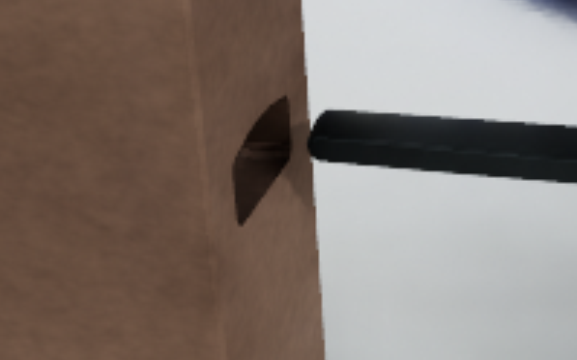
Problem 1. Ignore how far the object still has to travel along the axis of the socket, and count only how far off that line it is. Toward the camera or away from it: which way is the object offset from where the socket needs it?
Away

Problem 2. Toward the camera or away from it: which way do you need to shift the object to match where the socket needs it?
Toward

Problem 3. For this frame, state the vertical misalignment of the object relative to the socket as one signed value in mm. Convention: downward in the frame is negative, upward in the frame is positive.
+3 mm

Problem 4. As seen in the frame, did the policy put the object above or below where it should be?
Above

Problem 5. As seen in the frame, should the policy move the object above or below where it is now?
Below

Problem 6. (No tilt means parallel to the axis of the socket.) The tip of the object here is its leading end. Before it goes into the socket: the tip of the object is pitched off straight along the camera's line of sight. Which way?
Toward the lens

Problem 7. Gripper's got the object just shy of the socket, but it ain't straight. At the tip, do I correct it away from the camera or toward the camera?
Away

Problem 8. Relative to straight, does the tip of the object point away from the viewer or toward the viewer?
toward
